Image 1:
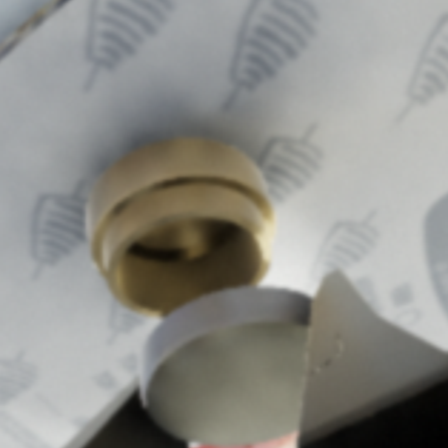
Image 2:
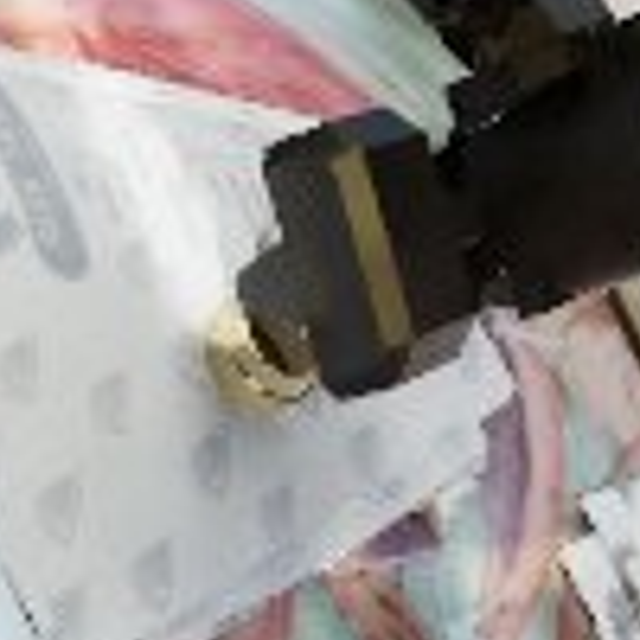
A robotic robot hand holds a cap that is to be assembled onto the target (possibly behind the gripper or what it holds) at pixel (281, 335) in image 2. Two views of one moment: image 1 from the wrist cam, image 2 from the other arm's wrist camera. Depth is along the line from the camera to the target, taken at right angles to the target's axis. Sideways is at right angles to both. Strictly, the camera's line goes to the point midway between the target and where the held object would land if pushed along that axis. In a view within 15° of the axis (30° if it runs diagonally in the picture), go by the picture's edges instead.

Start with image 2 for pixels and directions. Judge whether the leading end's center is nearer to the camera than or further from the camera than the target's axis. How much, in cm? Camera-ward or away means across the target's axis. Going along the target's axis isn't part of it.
nearer, 0.2 cm

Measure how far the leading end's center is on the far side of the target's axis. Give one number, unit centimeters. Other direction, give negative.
-0.2

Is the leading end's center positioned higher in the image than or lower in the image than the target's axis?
higher

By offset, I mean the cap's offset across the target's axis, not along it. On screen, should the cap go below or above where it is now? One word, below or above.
below

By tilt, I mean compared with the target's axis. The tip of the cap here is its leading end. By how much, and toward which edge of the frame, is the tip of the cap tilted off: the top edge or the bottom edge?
5.9° toward the top edge

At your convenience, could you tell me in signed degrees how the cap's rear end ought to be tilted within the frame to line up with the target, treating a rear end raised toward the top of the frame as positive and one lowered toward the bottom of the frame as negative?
+5.9°

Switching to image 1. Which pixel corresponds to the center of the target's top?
[190, 268]

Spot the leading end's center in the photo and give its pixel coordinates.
[242, 355]

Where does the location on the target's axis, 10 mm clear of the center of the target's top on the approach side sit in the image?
[198, 308]

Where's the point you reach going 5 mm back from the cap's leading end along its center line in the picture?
[246, 376]

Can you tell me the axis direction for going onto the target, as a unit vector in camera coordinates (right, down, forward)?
[-0.18, -0.78, 0.61]

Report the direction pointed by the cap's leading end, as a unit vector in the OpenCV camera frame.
[-0.12, -0.72, 0.68]

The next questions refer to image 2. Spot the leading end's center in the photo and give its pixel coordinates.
[302, 281]

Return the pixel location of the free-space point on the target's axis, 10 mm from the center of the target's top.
[299, 316]

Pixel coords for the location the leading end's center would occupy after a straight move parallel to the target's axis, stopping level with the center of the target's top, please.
[264, 321]

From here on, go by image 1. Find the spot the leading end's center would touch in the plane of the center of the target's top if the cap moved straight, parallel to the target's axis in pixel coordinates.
[221, 272]
